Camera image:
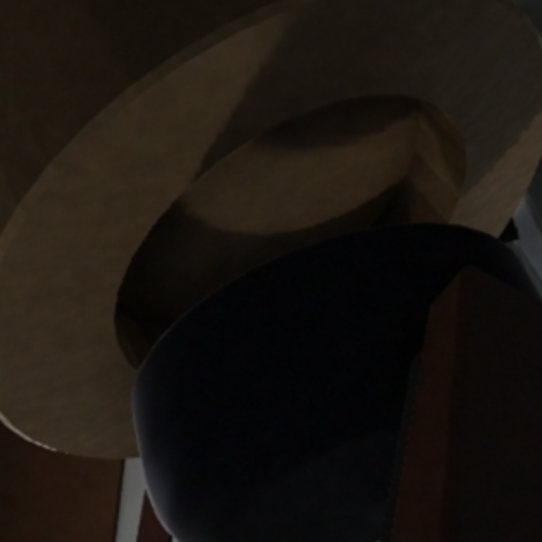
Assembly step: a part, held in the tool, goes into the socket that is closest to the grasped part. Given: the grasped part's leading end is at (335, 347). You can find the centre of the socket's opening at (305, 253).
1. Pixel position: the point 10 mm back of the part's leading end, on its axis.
(376, 460)
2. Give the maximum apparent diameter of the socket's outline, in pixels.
405
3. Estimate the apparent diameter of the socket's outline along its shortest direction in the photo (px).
213
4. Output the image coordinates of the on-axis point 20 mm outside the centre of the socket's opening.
(434, 437)
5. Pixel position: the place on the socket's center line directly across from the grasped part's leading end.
(358, 328)
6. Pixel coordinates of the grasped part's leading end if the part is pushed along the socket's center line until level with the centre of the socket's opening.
(284, 270)
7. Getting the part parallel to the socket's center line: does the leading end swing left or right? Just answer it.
Left
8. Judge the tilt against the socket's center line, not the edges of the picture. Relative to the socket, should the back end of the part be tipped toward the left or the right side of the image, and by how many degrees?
Toward the right side, 12 degrees
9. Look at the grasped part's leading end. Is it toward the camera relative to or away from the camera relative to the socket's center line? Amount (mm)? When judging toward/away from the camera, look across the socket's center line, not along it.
0.4 mm away
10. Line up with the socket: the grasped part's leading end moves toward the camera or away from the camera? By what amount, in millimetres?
0.4 mm toward
